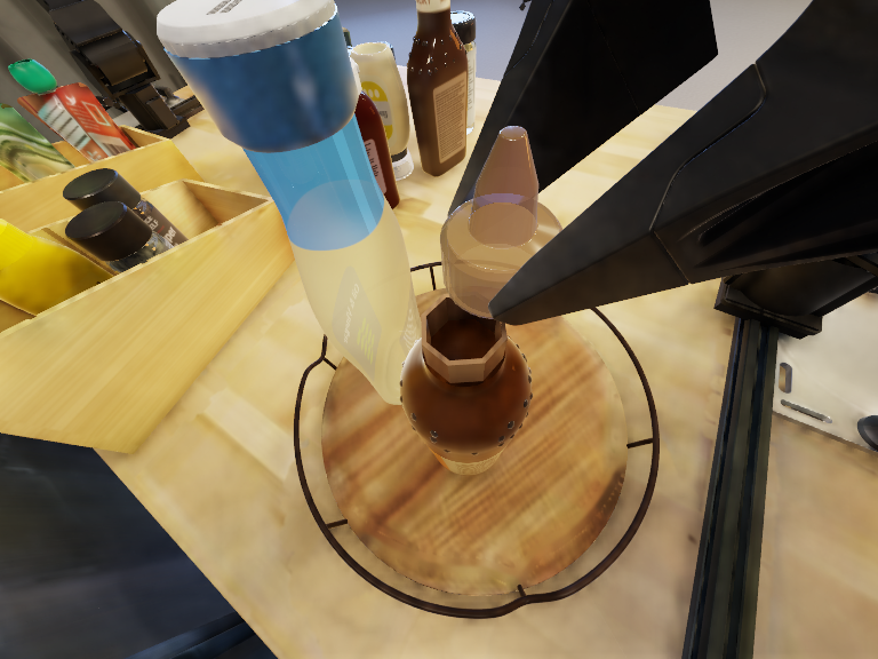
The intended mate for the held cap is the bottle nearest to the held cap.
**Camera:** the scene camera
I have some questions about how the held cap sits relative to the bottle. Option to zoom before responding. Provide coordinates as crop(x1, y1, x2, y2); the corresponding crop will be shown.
crop(270, 50, 640, 420)
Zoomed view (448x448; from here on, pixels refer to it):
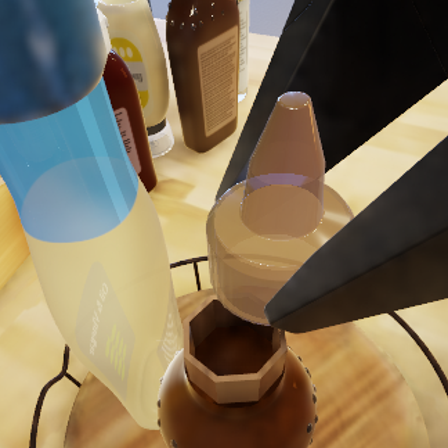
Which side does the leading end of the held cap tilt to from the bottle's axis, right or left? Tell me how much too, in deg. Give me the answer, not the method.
left, 0.1°
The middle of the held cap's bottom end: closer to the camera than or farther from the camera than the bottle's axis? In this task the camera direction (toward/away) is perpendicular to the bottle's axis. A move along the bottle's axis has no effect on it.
farther
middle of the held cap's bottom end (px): [273, 273]
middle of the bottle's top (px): [233, 334]
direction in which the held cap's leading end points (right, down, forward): [0.08, 0.51, 0.85]
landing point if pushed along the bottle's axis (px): [272, 284]
